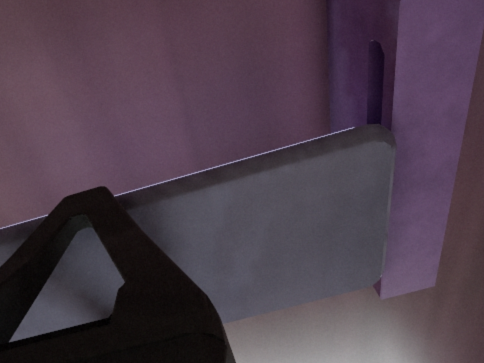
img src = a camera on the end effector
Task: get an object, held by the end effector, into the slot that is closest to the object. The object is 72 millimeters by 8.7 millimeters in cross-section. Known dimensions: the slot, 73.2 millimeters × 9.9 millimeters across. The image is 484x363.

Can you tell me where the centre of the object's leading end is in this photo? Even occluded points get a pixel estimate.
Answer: (387, 211)

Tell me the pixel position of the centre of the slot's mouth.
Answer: (372, 149)

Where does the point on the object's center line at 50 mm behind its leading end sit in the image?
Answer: (244, 249)

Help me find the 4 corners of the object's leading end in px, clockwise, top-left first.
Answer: (389, 124), (400, 135), (385, 279), (377, 267)

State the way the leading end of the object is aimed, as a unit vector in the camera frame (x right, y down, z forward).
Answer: [0.96, -0.26, -0.09]

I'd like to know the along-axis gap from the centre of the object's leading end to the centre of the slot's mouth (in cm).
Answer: 0.10 cm

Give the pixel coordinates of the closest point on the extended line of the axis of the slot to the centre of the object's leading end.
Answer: (369, 149)

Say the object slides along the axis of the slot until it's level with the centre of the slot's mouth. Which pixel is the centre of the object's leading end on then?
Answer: (390, 211)

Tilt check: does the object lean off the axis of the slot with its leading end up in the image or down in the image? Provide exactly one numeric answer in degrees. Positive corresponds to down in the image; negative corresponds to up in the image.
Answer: 0

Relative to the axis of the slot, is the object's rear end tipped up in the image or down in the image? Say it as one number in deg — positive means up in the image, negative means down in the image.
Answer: 0

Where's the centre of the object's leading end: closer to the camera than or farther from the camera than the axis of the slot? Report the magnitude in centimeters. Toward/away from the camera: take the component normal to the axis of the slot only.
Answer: Farther, 0.02 cm

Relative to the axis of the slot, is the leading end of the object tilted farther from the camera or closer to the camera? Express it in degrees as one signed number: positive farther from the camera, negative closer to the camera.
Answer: 0

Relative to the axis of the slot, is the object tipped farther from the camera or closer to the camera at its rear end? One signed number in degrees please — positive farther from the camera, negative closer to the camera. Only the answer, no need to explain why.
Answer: 0

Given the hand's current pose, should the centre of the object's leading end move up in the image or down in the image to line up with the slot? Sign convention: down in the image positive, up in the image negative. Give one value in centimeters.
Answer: -2.20

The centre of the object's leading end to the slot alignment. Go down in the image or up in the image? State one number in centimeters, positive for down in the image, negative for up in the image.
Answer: -2.20

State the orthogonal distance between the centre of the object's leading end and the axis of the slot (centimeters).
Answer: 2.20 cm

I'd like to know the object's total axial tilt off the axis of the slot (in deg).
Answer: 0°
